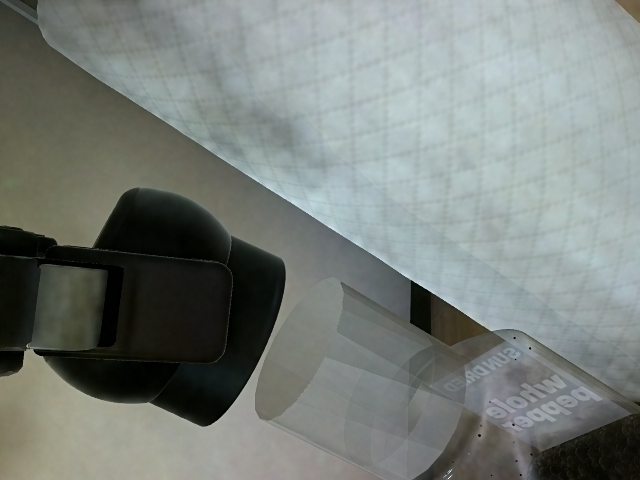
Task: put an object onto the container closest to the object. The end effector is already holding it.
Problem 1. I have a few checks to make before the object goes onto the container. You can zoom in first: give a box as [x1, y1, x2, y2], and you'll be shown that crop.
[60, 160, 380, 480]
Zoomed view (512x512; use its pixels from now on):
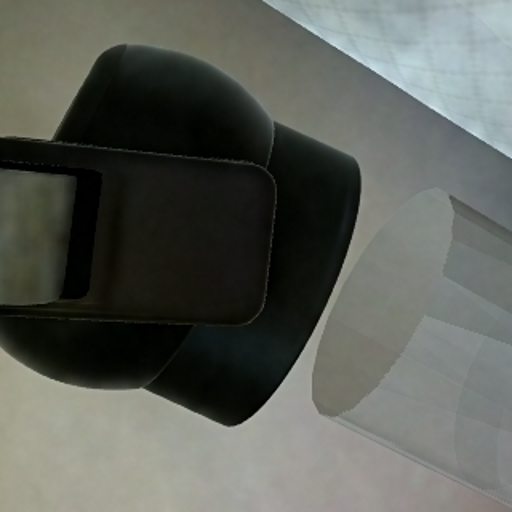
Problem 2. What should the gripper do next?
Swing the object's back end 3.4 degrees up in the image, pivoting on its leading end. Move the object 5.4 mm up in the image and 3.0 mm closer to the camera. Then push it straight on.
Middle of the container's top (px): [378, 297]
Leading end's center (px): [287, 285]
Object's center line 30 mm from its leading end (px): [117, 208]
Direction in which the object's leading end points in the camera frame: [0.84, 0.45, 0.31]
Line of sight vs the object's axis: 74.5 degrees
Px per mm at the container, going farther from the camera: 2.0
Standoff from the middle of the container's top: 14.1 mm
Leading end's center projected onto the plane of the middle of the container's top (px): [358, 323]
